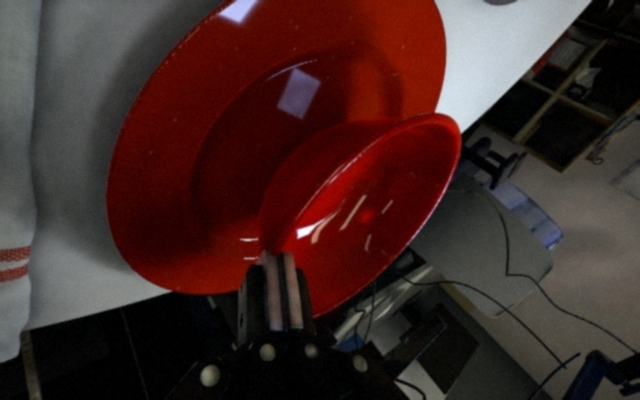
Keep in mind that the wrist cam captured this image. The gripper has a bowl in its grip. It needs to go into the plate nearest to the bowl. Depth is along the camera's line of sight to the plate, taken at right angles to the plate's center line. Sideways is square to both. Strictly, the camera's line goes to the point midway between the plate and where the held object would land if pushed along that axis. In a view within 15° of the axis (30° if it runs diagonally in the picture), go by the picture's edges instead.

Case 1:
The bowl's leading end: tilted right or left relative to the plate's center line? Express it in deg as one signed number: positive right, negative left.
-4
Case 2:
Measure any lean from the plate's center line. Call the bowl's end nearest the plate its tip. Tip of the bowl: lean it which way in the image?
Right
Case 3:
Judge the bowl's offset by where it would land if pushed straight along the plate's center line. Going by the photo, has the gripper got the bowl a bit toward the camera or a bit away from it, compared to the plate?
A bit away from the camera, 2.4 mm.
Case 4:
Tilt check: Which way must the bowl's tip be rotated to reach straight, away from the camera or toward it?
The tip must be rotated 4° toward the camera.
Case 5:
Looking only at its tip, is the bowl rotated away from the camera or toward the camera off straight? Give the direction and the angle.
Away from the camera, 4°
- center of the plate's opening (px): (315, 181)
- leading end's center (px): (320, 186)
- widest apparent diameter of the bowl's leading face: 134 px
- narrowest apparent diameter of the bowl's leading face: 76 px
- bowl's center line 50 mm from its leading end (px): (367, 229)
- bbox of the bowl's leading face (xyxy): [262, 125, 368, 236]
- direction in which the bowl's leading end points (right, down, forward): [-0.61, -0.59, 0.53]
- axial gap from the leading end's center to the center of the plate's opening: 4.9 mm
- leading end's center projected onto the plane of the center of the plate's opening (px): (316, 182)
